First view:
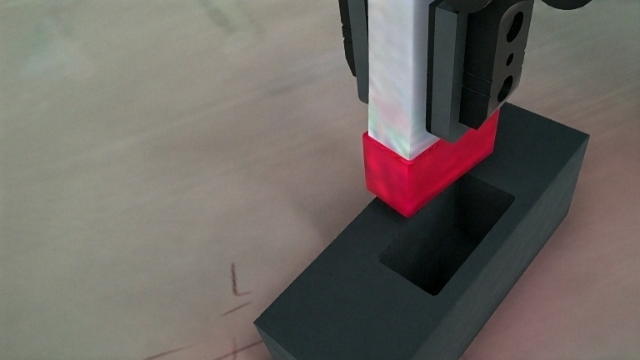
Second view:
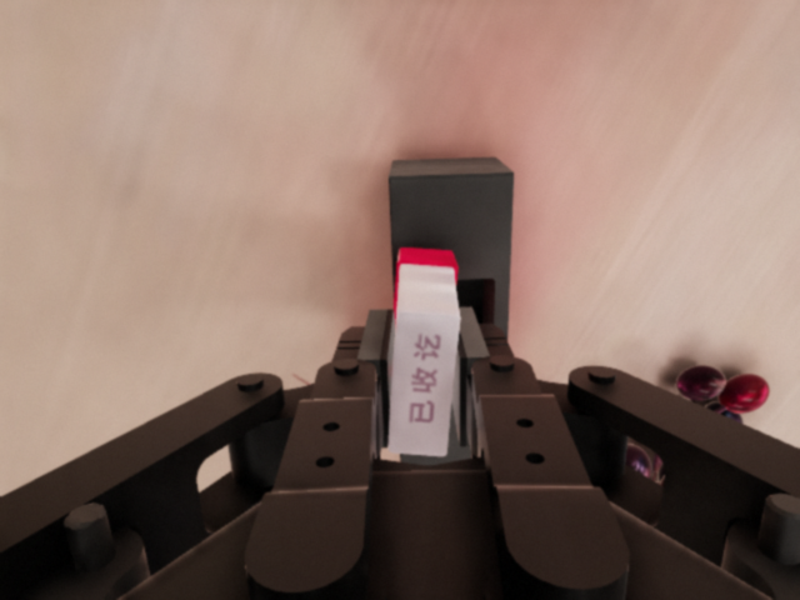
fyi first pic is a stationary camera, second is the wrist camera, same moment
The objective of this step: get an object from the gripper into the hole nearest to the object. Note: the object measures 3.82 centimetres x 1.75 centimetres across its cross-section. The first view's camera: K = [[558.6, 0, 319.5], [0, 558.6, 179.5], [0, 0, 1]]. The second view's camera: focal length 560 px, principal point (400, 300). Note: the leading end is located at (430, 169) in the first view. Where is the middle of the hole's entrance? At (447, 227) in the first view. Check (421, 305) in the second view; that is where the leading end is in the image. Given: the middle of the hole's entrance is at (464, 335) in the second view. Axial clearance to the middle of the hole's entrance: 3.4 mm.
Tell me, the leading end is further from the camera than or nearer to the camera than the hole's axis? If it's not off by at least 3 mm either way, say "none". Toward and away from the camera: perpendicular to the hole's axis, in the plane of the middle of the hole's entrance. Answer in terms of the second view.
Nearer
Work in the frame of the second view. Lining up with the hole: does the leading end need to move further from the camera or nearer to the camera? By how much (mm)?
14 mm further
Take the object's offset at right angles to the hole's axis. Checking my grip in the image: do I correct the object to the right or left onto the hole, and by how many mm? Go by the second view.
Right, 13 mm
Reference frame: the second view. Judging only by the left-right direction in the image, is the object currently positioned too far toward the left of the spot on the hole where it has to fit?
Yes
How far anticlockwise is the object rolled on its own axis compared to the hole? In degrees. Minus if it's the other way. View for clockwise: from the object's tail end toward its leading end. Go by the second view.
-6
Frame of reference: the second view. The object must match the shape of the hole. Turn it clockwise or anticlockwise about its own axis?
Anticlockwise
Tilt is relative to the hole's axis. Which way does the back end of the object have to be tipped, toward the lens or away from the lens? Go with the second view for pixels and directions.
Away from the lens
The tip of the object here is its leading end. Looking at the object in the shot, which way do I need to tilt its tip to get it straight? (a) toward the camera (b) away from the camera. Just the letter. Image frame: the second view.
a
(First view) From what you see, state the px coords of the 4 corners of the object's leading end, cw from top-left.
(364, 188), (449, 126), (494, 151), (408, 219)
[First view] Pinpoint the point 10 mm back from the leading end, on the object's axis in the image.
(431, 144)
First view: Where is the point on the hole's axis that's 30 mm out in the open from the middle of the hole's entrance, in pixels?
(448, 154)
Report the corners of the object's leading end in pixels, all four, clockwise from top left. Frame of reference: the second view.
(399, 246), (453, 250), (442, 361), (390, 357)
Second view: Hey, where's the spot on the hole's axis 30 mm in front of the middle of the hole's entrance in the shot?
(474, 378)
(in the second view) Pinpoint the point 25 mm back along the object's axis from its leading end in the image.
(421, 329)
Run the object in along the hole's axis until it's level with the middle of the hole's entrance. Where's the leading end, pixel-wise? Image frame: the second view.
(420, 301)
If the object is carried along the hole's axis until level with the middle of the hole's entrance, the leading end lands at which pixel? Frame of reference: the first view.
(430, 177)
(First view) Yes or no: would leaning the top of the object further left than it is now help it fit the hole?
yes
